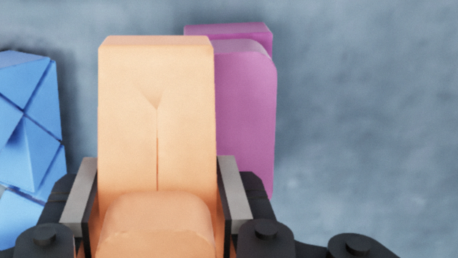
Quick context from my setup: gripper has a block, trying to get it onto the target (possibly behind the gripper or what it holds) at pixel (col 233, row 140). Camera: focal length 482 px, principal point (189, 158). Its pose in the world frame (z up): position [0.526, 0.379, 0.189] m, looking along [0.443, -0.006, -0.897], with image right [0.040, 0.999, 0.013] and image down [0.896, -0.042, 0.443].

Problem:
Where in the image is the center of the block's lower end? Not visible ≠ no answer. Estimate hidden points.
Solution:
(159, 134)
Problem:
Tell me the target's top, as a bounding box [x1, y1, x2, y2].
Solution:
[187, 50, 279, 216]
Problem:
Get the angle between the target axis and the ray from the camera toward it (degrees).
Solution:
24.8°
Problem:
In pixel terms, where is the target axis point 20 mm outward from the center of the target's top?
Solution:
(240, 167)
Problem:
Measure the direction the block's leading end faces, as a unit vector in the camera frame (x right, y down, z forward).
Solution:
[-0.04, -0.38, 0.92]
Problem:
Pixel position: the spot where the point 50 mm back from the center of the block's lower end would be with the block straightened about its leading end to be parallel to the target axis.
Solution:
(150, 219)
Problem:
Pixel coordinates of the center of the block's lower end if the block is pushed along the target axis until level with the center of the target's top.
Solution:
(160, 128)
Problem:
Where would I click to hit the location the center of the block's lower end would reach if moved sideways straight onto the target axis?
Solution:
(235, 146)
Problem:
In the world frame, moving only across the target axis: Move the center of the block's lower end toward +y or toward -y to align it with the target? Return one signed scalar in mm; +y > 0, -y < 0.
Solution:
24.7
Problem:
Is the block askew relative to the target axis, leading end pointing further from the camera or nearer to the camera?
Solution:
Further
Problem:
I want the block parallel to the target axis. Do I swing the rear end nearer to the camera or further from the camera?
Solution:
Further
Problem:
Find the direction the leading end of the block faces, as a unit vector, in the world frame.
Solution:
[0.06, -0.03, -1.00]
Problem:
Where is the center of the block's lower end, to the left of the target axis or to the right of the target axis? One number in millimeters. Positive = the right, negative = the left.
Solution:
-24.6
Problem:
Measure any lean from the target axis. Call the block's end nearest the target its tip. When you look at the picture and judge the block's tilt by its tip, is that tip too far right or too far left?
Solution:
The tip is too far left.
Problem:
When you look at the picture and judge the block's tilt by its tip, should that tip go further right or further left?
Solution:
The tip should go further right.
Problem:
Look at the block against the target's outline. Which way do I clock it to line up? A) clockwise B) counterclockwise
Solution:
B
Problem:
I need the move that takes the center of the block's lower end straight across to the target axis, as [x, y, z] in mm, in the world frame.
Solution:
[5.4, 24.7, 0.0]
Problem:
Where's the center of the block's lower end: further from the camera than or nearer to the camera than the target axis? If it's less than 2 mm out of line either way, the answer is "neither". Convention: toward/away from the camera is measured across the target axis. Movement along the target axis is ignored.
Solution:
Nearer
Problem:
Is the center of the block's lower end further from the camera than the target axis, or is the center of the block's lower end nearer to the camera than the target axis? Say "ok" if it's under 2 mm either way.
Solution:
Nearer
